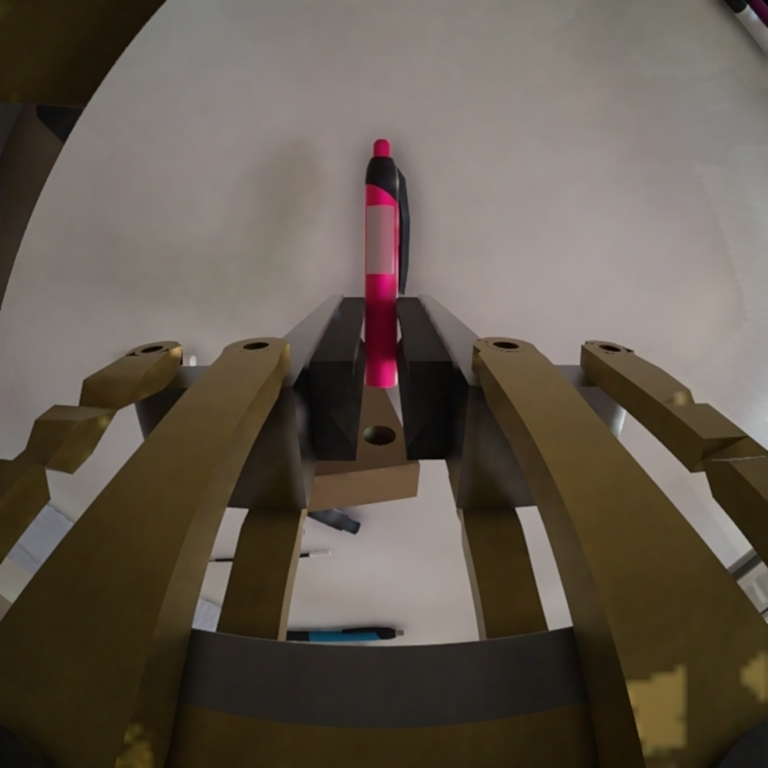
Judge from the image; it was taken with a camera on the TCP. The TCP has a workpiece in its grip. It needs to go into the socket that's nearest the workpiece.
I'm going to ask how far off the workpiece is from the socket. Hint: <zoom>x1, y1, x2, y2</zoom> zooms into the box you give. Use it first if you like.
<zoom>280, 240, 520, 480</zoom>
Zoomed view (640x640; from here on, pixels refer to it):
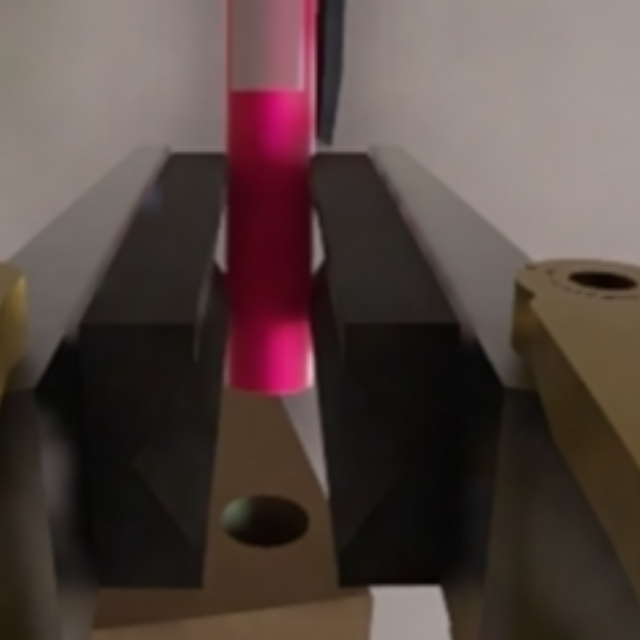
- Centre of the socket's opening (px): (265, 520)
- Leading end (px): (269, 382)
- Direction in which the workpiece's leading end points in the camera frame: [0.00, 0.97, 0.25]
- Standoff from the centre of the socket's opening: 22.3 mm
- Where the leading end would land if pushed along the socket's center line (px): (266, 521)
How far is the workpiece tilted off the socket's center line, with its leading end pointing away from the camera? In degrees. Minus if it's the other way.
-15
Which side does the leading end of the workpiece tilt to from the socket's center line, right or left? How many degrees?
Right, 1°
